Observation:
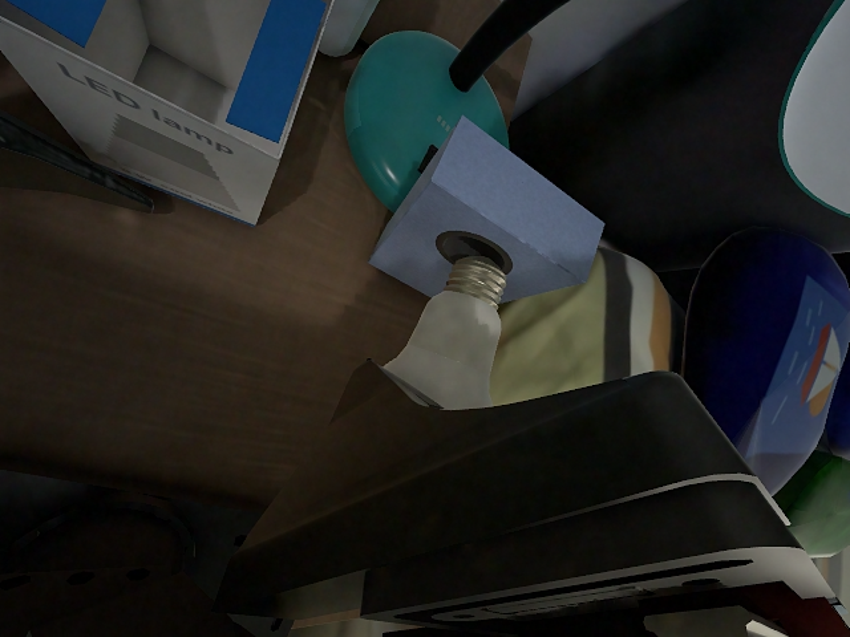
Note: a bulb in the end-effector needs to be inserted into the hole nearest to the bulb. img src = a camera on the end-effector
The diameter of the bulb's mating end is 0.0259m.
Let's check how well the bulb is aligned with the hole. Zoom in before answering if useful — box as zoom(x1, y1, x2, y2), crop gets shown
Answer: zoom(360, 160, 640, 440)
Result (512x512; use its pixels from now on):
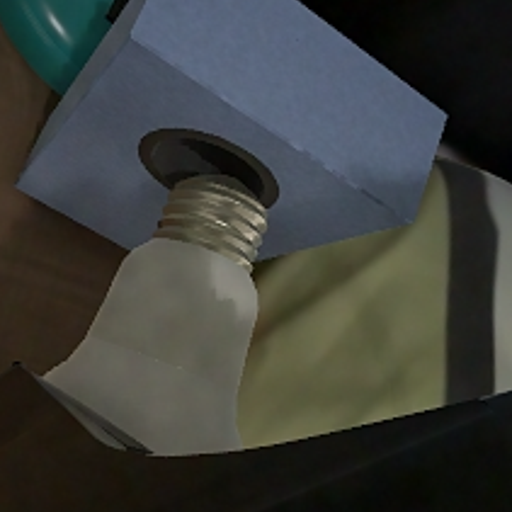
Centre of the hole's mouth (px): (206, 174)
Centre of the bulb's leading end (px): (227, 181)
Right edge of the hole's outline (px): (262, 196)
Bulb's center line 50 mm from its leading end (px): (158, 369)
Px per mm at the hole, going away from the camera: 1.8
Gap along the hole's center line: 1 mm
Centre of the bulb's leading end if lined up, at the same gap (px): (205, 177)
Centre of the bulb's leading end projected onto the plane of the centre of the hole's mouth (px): (229, 178)

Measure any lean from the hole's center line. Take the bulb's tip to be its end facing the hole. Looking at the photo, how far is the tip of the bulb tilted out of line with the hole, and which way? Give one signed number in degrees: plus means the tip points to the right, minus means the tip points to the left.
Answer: -2°

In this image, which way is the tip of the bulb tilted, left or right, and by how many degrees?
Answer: Left, 2 degrees

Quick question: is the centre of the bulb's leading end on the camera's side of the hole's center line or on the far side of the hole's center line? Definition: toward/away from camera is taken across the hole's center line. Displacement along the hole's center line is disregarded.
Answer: Camera's side

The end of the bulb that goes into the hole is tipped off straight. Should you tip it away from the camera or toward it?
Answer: away

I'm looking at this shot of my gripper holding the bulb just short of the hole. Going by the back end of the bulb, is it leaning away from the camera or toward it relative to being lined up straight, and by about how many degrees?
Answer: Away from the camera, 6°
